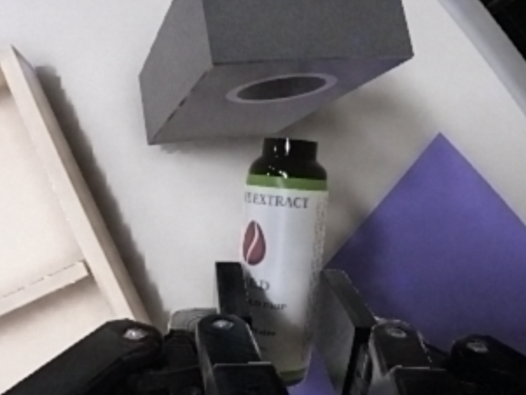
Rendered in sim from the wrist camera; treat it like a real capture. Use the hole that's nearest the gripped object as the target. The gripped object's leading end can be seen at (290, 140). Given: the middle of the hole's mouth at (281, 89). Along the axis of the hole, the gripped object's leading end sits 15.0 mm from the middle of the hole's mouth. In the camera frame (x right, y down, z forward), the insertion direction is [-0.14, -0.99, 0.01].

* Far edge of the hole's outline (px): (283, 98)
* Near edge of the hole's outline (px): (279, 78)
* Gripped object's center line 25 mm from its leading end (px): (283, 227)
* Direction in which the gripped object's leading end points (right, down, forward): [0.07, -0.99, -0.12]
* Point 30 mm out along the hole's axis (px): (297, 192)
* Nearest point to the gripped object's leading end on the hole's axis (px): (290, 140)
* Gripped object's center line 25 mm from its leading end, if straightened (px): (303, 227)
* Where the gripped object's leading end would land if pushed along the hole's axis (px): (281, 89)
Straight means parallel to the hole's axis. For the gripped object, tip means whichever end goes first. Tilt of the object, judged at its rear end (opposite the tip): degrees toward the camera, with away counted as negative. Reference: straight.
-5°
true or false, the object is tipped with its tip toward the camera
true
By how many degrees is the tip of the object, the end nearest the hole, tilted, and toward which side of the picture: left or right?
13° to the right
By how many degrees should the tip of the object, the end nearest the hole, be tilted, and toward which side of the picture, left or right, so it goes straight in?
13° to the left
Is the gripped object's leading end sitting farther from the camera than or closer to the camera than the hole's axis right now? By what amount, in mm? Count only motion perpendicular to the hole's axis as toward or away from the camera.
Unclear from this view: probably between 3 mm closer and 8 mm farther. A closer look or another angle would help.
